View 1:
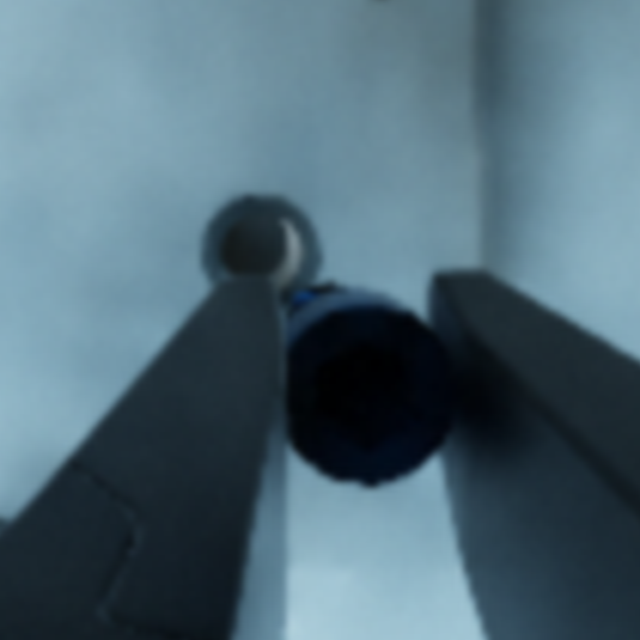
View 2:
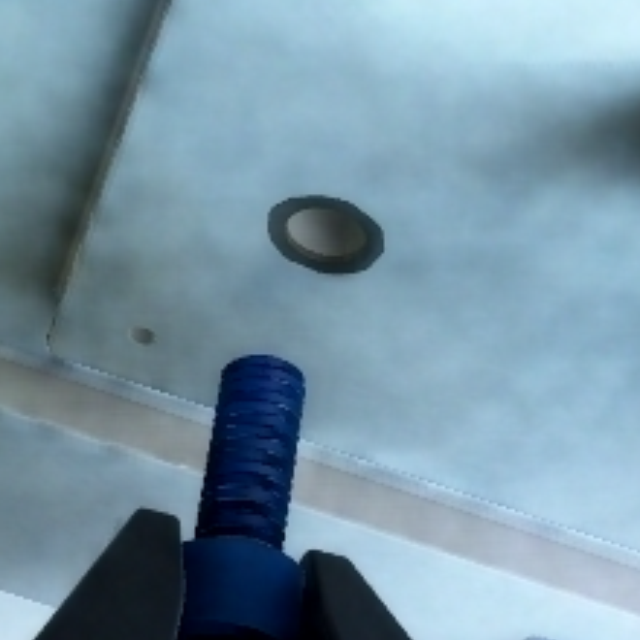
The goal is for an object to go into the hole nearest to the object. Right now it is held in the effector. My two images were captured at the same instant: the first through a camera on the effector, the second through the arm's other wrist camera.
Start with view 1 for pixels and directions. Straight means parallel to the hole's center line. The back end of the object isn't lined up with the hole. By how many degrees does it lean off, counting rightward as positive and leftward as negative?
-4.6°
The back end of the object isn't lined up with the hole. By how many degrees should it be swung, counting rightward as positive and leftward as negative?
+4.6°
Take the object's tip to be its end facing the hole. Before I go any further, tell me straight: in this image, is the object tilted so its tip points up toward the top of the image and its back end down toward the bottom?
No
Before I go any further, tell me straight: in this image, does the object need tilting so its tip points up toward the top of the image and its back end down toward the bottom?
Yes
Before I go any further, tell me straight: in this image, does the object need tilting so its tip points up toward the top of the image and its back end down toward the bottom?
Yes
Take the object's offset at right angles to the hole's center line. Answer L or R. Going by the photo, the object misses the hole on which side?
R
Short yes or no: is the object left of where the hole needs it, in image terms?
No
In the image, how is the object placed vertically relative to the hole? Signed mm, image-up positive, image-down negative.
-3.4 mm
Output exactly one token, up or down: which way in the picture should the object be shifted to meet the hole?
up
